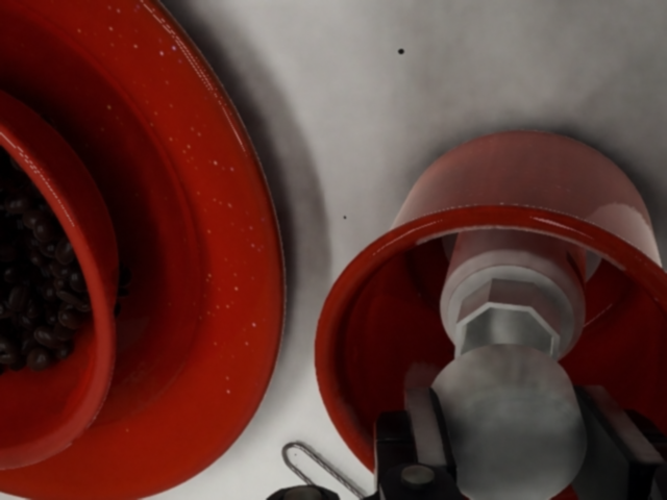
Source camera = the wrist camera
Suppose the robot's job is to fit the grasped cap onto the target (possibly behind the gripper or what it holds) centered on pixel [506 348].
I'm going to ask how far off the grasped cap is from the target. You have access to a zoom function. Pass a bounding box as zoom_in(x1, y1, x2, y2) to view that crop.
zoom_in(340, 200, 640, 500)
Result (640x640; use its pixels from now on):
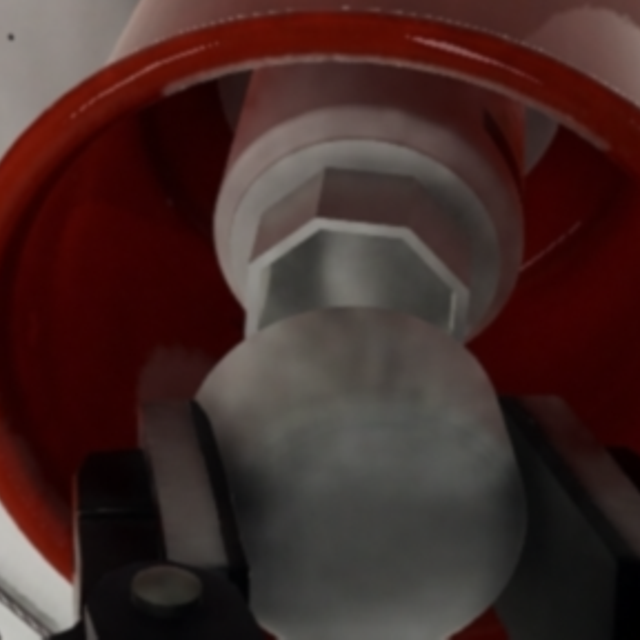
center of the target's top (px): [356, 316]
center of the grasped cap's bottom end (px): [341, 444]
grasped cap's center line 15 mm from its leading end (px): [370, 538]
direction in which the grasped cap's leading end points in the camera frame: [0.02, -0.39, 0.92]
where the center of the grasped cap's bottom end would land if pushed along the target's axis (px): [359, 314]
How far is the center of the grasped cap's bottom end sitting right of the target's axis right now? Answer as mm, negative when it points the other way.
0.3
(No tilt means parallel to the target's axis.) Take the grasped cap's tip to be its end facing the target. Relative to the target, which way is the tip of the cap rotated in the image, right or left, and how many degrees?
Left, 15 degrees
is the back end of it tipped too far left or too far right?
right
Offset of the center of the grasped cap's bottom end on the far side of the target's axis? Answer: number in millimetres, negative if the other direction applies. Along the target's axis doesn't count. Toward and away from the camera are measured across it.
-0.4
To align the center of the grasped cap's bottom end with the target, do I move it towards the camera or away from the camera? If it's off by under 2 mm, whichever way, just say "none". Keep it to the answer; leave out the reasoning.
none
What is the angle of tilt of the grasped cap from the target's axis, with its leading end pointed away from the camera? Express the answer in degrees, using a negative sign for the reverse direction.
4
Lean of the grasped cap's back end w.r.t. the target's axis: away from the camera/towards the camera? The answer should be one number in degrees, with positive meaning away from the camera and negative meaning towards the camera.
-4
